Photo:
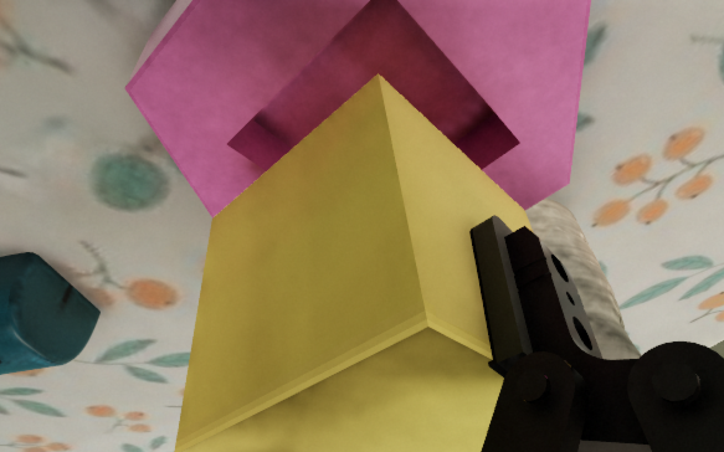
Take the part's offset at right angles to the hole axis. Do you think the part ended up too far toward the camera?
No
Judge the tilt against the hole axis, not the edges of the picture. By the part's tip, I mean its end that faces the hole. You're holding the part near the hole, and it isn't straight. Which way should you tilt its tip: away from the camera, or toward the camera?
away
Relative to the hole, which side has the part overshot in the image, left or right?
Left
